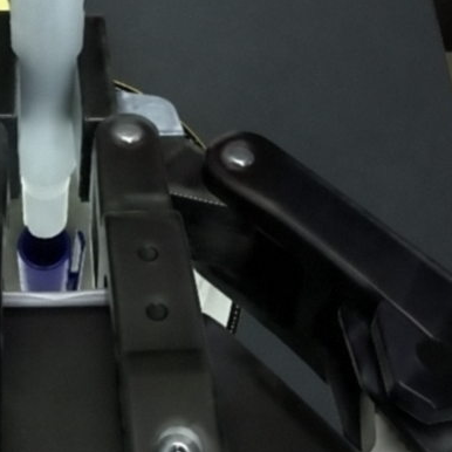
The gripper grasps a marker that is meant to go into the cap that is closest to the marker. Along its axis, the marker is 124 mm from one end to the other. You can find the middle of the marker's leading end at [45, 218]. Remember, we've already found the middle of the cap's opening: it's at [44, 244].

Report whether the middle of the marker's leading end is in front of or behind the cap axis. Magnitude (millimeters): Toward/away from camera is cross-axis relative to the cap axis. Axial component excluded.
In front, 1.9 mm
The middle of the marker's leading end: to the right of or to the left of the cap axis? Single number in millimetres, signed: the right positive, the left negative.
0.2
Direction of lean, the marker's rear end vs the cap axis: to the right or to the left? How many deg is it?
0°
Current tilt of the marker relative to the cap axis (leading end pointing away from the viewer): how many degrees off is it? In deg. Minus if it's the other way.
1
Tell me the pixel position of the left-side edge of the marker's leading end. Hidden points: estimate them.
[23, 218]
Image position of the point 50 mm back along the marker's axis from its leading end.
[46, 110]
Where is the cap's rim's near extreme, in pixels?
[44, 266]
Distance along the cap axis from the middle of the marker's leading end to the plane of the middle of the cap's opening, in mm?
19.0 mm
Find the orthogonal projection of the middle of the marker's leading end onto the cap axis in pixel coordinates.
[44, 211]
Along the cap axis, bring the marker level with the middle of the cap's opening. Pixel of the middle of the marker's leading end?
[45, 250]
